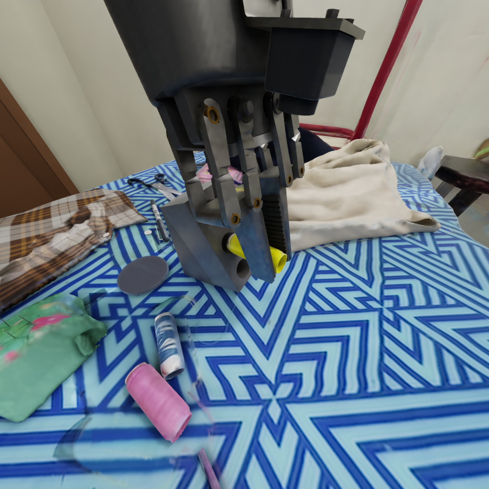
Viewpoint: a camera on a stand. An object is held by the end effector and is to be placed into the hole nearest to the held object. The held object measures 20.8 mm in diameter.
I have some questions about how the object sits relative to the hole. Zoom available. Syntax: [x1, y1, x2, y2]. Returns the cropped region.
[200, 180, 300, 280]
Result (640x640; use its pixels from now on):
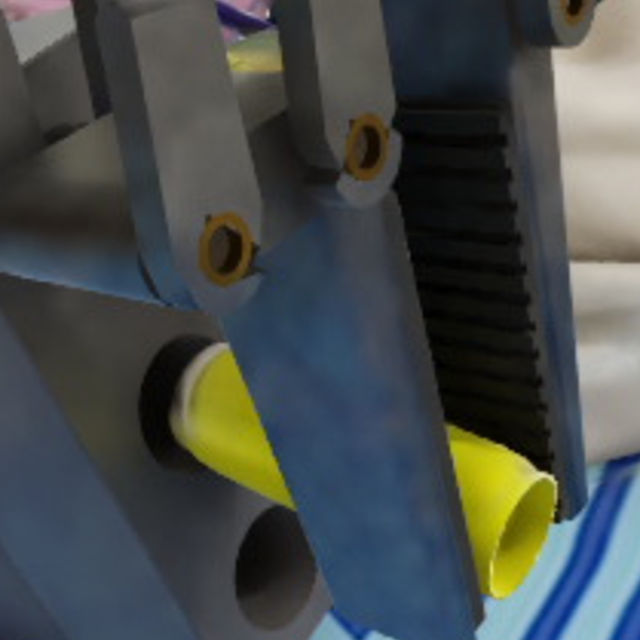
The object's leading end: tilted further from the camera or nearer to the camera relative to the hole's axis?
nearer
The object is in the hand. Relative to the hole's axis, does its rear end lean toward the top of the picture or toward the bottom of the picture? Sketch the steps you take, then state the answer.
Leading end at x=209, y=396
50 mm back along its center line: x=476, y=517
If it were straight, that would be at x=479, y=415
The difference has a component of 103.0 px toward the bottom of the picture
At about 7.39 px/mm, that's 103.0 / 7.39 = 13.9 mm
Its rear end leans asin(13.9 / 50) = 16° that way, so its leading end points toward the top of the picture
Answer: down
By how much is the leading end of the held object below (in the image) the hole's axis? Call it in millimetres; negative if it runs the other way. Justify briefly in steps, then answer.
Leading end at x=209, y=396, hole at x=192, y=405
Gap along the axis ≈ 5.0 mm
Pushed straight in, it lands at x=187, y=395
Its miss has a component of 9.6 px toward the top of the picture
Scale that way ≈ 6.03 px/mm
Offset = 9.6 / 6.03 = 1.6 mm
Answer: -1.6
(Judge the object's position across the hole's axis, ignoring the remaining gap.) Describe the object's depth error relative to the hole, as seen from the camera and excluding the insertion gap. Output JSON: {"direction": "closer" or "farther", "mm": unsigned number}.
{"direction": "closer", "mm": 1.2}
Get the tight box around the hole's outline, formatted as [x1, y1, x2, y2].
[138, 333, 240, 476]
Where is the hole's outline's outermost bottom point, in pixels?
x=186, y=476
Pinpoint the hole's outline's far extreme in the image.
x=240, y=408
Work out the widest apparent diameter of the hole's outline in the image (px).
142
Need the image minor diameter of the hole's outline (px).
101
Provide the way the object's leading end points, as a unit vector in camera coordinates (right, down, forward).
[-0.77, -0.34, 0.54]
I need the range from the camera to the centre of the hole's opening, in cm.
18.1 cm
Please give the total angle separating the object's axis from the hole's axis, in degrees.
17
